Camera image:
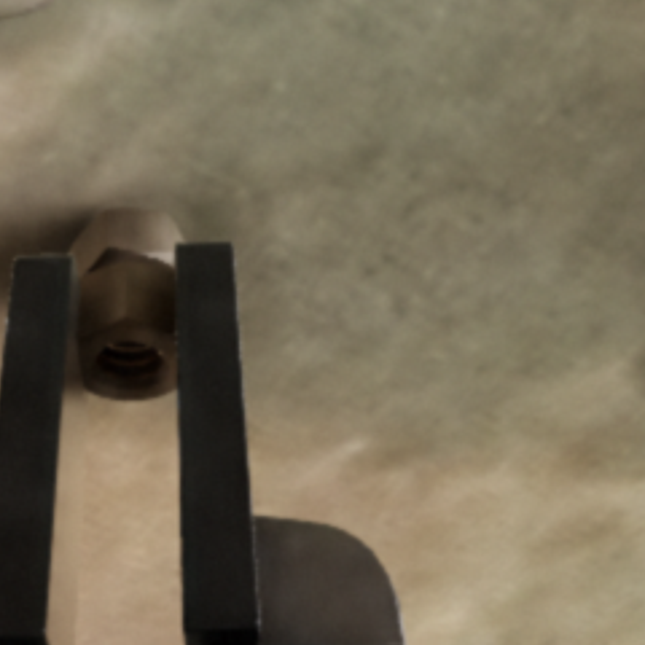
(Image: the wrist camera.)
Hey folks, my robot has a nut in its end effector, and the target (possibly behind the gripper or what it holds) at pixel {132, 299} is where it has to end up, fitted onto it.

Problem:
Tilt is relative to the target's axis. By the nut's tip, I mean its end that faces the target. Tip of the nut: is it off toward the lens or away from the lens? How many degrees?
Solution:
Toward the lens, 11°
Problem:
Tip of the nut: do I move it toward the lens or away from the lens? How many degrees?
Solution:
Away from the lens, 11°
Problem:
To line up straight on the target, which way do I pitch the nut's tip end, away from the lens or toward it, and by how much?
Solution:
Away from the lens, 11°
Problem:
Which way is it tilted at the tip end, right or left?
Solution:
right
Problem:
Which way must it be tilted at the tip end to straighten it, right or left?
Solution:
left
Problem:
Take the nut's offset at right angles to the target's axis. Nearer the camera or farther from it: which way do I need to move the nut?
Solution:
Farther from it.
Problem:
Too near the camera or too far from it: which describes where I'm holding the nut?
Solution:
Too near the camera.
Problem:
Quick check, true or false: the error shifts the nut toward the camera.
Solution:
True
